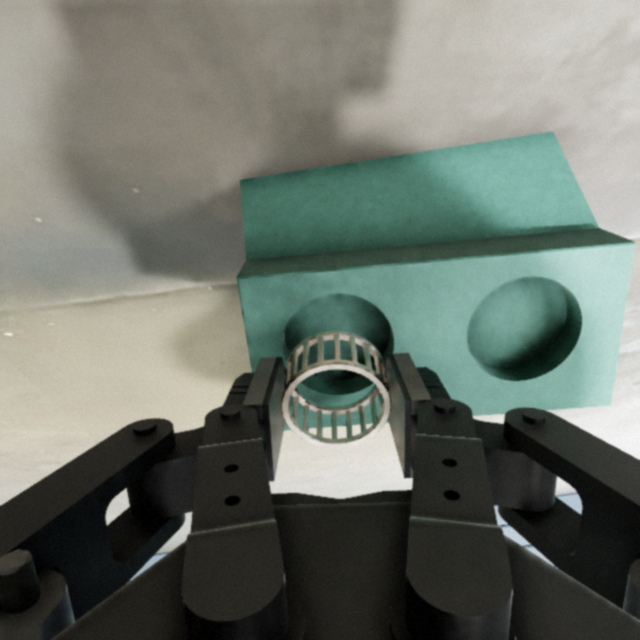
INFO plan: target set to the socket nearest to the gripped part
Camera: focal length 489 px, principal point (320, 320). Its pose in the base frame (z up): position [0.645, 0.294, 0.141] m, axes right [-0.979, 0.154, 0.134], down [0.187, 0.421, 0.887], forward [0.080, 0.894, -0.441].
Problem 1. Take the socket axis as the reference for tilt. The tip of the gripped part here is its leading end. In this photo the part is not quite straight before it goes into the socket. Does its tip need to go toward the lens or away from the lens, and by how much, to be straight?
Away from the lens, 8°
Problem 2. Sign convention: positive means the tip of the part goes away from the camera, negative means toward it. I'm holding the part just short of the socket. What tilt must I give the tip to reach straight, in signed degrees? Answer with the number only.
8
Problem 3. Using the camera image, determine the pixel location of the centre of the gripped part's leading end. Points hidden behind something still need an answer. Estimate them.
(334, 372)
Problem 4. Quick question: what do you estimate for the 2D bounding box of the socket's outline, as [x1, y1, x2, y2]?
[282, 293, 393, 394]
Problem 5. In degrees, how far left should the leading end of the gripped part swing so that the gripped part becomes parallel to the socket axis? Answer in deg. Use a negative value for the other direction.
0
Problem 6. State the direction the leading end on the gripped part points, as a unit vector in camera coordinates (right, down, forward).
[0.00, -0.51, 0.86]
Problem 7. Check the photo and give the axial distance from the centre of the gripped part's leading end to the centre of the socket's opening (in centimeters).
0.73 cm
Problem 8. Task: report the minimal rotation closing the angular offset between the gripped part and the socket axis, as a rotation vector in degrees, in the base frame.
[8, -1, -1]
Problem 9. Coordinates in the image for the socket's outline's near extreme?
(334, 293)
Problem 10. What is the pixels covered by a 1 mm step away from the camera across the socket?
2.6
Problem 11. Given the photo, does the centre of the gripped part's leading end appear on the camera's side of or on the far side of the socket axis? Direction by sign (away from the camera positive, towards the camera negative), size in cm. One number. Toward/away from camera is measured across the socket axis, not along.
0.61
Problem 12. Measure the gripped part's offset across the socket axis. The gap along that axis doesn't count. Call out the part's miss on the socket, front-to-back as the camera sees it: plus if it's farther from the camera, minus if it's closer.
+6.1 mm
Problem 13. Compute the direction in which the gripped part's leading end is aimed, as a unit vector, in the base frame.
[-0.03, 0.56, -0.83]
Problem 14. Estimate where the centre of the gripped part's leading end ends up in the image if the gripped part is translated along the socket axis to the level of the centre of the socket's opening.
(334, 362)
